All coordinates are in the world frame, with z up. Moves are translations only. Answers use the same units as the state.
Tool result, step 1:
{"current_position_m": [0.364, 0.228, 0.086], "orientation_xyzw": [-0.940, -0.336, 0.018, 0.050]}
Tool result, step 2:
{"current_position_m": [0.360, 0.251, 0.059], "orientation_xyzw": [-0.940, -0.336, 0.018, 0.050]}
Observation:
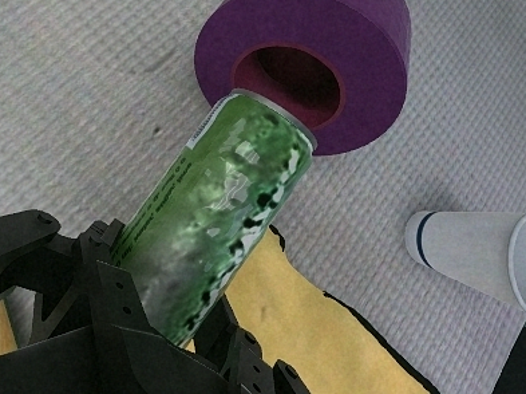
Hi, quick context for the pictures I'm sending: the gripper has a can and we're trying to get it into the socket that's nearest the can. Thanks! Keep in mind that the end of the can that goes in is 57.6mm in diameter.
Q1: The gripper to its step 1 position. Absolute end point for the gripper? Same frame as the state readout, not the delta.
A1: [0.364, 0.228, 0.086]
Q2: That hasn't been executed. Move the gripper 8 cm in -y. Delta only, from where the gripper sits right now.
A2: [0.000, -0.080, 0.000]
